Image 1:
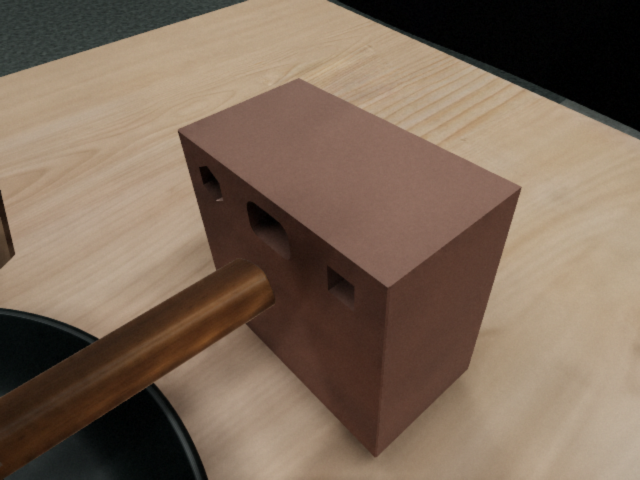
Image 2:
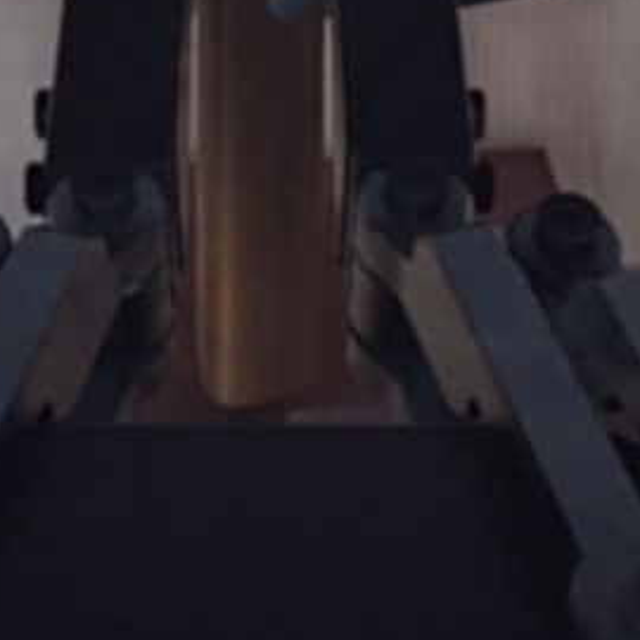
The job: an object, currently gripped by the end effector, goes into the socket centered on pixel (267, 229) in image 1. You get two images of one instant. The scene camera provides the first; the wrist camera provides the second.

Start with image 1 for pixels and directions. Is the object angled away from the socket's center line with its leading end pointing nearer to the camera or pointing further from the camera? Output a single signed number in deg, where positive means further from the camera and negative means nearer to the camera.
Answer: 0
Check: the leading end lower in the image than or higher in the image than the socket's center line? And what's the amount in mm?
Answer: 9.9 mm lower
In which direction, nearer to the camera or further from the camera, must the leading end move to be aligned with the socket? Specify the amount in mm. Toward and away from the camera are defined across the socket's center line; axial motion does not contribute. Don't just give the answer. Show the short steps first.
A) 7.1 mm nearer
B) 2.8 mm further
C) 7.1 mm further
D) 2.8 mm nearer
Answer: Image 1: leading end at [259, 278], socket at [267, 229]
Image 2: leading end at [259, 378], socket at [344, 439]
Let g be the gap along the axis, d the offset away from image 1's camera, and s the offset downward in image 1
s ≈ 9.9 mm
In image 1 it looks 8.1 mm out along the axis: 0.92 g + 0.38 d - 0.01 s = 8.1
In image 2 it looks -12.2 mm across the axis (right is positive): 0.56 d - 0.83 s = -12.2
Solving: g = 11.8 mm, d = -7.1 mm
Answer: C
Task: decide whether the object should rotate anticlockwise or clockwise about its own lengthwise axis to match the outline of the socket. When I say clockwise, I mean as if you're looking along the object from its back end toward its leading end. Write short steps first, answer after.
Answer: Across its leading end, its midline runs from [253, 261] to [265, 294]
Matched to the socket, that would run from [257, 264] to [262, 291]
So it's rolled about 18° anticlockwise
Answer: clockwise
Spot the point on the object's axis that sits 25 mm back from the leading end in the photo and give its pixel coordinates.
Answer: [172, 332]
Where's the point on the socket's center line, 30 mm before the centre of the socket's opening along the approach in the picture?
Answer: [172, 285]
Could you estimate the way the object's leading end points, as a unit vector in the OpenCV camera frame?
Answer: [0.75, -0.47, 0.46]
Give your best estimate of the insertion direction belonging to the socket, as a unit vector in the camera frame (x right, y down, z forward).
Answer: [0.75, -0.48, 0.46]
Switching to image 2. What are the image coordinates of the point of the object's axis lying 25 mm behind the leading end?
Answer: [259, 237]
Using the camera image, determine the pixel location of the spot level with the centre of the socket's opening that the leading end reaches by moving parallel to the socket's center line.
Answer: [260, 438]
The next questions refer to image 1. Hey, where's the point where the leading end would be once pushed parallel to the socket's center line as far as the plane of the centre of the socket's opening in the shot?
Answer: [295, 255]
